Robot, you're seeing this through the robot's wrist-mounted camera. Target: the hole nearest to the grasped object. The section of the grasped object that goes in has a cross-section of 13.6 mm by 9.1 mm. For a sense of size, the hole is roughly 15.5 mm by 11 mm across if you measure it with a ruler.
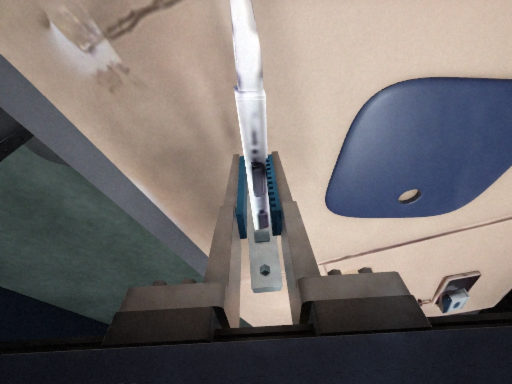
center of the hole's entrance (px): [261, 236]
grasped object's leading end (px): [261, 225]
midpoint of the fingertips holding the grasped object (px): [256, 165]
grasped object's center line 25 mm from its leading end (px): [260, 210]
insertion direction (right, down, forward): [0.05, 0.49, 0.87]
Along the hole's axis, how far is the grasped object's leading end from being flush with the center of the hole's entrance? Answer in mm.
Hard to tell at this size: roughly 21 to 45 mm. A closer look would help.
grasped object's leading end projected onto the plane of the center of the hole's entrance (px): [262, 236]
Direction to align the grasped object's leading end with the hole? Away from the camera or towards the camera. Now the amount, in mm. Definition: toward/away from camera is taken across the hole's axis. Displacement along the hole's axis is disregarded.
1 mm towards
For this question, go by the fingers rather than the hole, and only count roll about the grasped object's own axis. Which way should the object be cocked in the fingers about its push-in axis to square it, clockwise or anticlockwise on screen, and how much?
clockwise, 7°
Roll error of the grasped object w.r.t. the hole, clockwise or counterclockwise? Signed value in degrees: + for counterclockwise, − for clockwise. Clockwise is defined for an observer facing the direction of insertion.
6
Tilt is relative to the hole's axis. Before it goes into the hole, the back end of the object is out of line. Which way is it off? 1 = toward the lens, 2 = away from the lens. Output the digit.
2
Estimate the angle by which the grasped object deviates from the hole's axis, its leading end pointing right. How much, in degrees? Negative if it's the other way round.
0
